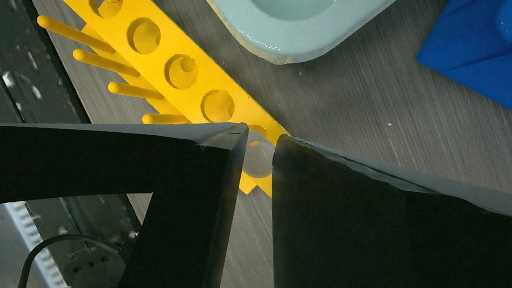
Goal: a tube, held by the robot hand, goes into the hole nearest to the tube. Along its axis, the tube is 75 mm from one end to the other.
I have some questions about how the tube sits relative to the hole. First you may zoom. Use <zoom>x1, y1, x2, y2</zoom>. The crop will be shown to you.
<zoom>200, 80, 300, 180</zoom>
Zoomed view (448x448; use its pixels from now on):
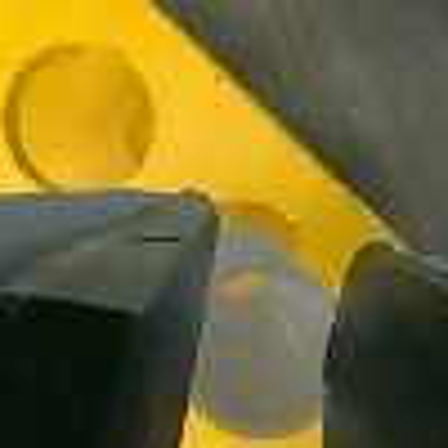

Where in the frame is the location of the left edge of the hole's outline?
[165, 275]

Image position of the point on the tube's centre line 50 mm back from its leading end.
[250, 306]

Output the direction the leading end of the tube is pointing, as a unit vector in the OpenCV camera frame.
[-0.04, -0.10, 0.99]

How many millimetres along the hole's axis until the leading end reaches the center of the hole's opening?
Unclear when looking along the axis: roughly 0 to 11 mm. A side view would settle it.

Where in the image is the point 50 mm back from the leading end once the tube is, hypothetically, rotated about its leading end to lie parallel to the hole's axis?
[197, 319]

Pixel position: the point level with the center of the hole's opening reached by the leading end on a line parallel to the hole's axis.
[238, 262]

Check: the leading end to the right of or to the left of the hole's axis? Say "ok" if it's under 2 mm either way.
ok

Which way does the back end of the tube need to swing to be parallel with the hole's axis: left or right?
Left

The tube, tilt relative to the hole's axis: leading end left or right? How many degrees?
Left, 5.5°

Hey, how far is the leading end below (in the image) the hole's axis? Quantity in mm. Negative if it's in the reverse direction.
-1.9

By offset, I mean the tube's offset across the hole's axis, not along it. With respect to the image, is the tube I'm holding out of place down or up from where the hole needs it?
up
